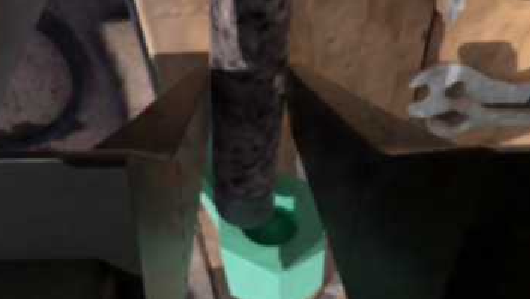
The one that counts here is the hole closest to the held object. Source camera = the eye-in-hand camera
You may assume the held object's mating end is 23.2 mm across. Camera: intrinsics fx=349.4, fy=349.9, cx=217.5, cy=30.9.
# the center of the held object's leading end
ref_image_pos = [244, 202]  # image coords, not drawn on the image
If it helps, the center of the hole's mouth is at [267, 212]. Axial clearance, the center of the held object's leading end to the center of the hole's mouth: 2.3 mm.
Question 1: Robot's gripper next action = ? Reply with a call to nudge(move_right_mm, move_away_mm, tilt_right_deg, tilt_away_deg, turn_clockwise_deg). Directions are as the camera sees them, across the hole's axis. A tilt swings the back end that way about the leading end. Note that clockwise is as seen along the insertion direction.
nudge(8.3, -3.3, -6, -8, 0)
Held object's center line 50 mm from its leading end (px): [246, 89]
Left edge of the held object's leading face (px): [213, 202]
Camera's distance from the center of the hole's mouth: 14.6 cm
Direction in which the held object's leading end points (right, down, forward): [0.01, 0.91, 0.41]
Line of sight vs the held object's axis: 40 degrees
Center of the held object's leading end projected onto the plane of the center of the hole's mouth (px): [244, 206]
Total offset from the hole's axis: 8.9 mm
